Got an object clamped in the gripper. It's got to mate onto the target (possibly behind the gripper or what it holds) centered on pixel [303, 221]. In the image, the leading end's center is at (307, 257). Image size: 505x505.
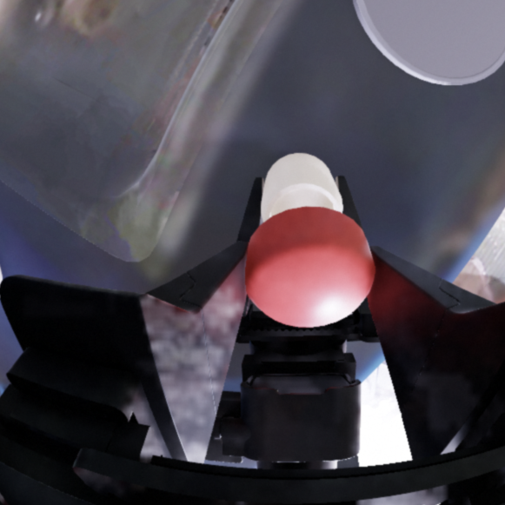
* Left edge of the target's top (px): (264, 225)
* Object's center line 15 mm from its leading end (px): (310, 290)
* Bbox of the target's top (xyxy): [265, 184, 341, 254]
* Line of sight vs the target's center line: 21 degrees
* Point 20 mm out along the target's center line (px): (305, 239)
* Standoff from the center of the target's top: 34 mm

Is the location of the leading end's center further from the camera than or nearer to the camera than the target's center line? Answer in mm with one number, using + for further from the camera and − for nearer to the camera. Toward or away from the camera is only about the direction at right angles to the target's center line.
0

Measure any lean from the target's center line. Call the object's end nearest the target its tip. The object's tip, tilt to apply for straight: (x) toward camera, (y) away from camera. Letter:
y

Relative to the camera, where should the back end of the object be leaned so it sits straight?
Toward the camera
